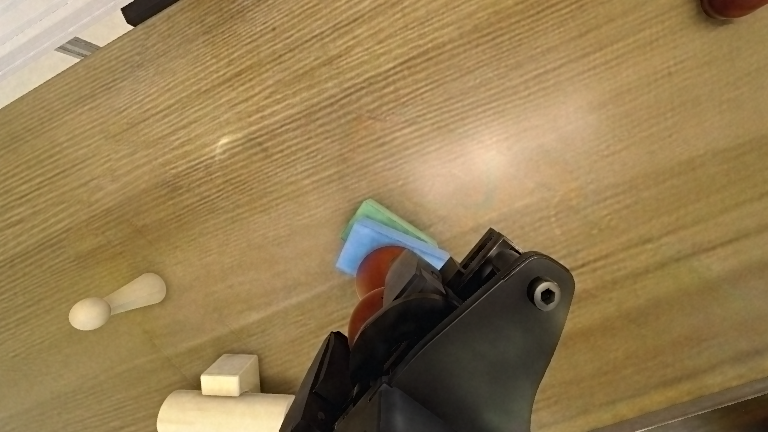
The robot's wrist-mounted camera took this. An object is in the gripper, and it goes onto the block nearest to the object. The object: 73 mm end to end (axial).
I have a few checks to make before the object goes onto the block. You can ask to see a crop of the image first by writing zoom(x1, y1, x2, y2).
zoom(320, 180, 530, 390)
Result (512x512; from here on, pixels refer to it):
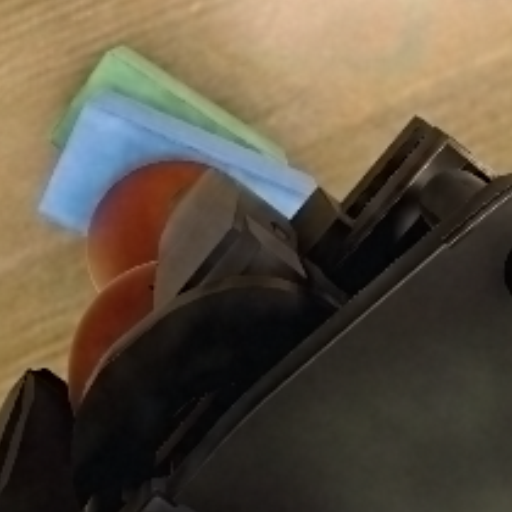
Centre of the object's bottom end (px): (177, 247)
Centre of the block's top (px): (178, 210)
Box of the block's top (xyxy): [32, 99, 329, 321]
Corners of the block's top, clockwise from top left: (79, 99), (329, 206), (276, 321), (32, 215)
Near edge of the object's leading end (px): (198, 160)
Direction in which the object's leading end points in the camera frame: [0.03, -0.12, 0.99]
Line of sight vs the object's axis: 18.4 degrees
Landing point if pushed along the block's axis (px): (179, 238)
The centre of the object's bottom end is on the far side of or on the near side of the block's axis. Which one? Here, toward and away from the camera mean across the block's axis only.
Far side
